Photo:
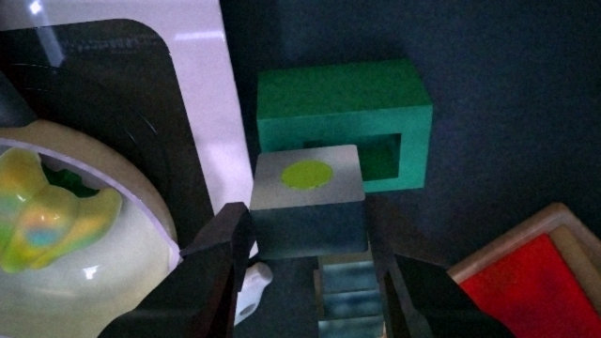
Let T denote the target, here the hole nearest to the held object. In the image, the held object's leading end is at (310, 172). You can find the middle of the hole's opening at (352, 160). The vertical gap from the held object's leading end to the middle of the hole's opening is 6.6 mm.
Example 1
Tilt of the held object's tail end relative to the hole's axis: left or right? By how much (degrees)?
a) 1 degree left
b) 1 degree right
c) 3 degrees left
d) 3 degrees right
c
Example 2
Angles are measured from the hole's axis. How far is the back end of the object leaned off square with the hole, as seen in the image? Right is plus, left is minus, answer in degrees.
-3°
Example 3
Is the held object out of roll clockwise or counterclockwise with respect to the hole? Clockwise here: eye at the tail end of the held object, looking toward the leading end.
Counterclockwise
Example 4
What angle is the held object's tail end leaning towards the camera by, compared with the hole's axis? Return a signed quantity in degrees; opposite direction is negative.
7
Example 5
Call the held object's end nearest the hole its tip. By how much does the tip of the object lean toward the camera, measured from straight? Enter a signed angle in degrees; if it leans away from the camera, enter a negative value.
-7°
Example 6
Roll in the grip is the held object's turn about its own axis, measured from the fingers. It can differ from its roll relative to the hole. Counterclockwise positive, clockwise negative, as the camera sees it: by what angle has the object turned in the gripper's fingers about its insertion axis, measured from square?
6°
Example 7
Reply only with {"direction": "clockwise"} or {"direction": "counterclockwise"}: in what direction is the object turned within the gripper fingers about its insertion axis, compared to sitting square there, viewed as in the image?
{"direction": "counterclockwise"}
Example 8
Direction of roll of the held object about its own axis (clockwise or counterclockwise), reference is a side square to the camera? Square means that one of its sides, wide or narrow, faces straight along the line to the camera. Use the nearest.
Counterclockwise
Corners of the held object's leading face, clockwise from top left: (258, 153), (356, 143), (359, 190), (267, 198)
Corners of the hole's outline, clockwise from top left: (302, 140), (401, 132), (398, 178), (306, 186)
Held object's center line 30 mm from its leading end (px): (310, 218)
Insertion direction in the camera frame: [-0.05, -0.61, 0.79]
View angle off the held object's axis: 32 degrees
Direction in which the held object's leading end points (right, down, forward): [0.02, -0.52, 0.85]
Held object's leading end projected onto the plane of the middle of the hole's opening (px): (308, 162)
